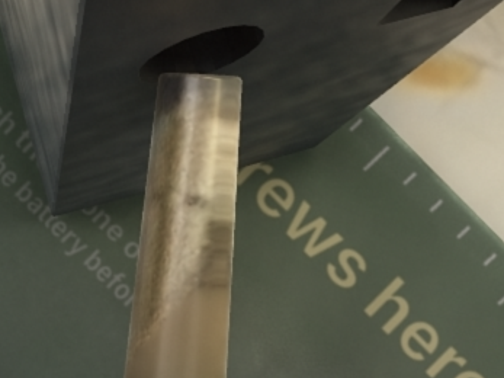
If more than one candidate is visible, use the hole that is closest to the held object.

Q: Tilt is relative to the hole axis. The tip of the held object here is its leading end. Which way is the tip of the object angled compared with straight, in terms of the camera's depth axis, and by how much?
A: Toward the camera, 14°
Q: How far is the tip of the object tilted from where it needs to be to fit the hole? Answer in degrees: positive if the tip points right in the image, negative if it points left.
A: +21°
